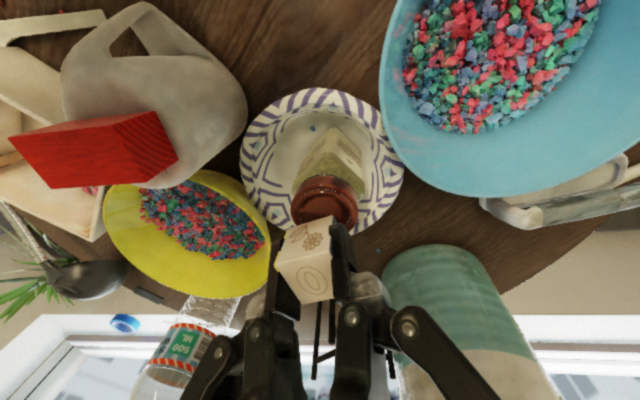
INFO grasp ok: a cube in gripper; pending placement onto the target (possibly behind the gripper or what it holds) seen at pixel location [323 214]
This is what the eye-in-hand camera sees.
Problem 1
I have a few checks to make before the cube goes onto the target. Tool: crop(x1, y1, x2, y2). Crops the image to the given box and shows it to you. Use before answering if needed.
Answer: crop(270, 150, 440, 320)
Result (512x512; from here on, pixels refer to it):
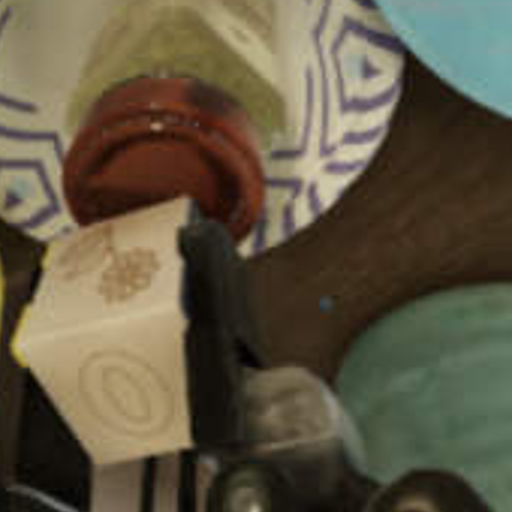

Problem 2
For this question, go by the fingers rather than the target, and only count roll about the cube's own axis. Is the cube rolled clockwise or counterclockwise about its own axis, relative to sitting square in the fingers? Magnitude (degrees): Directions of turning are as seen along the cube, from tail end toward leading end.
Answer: 0.0°

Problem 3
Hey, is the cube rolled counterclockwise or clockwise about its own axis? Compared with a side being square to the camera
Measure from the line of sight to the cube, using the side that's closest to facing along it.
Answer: counterclockwise

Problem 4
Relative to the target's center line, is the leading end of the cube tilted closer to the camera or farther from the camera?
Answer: farther

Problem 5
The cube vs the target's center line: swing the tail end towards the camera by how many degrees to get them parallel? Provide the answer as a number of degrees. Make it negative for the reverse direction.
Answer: -4.1

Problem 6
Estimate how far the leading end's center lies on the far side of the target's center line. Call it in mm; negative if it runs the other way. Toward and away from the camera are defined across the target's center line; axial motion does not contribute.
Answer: 6.5

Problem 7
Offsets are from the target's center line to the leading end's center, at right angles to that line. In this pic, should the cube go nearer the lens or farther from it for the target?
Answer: Nearer
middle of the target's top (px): (161, 194)
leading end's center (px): (150, 274)
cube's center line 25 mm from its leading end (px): (134, 370)
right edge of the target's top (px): (264, 209)
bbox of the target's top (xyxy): [60, 104, 264, 269]
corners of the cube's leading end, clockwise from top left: (50, 235), (191, 192), (247, 311), (115, 345)
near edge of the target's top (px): (174, 105)
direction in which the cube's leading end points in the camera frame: [0.11, -0.49, 0.87]
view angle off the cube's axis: 39.6°
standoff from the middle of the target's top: 17.7 mm
